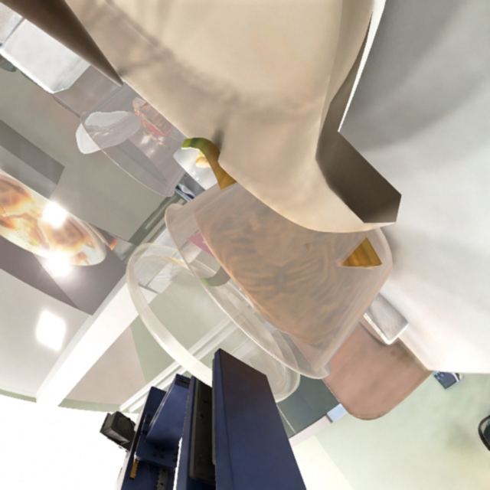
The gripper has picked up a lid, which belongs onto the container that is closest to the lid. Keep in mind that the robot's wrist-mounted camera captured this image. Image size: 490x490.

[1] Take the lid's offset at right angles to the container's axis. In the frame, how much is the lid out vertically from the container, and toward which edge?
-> 1.2 mm, toward the top edge

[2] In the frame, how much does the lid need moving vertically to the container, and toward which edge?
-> 1.2 mm, toward the bottom edge

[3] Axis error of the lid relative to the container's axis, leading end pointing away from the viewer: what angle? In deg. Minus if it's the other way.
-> 0
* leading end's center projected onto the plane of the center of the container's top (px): (253, 283)
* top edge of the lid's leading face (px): (153, 242)

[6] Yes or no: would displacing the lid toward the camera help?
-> Yes

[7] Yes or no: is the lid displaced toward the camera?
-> No
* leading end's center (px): (223, 310)
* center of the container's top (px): (252, 287)

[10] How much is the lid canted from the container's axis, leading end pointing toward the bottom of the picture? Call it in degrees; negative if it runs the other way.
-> -5
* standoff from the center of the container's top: 25.6 mm
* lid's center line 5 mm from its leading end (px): (218, 316)
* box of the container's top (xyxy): [163, 207, 327, 380]
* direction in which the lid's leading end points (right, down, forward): [0.65, -0.76, -0.09]
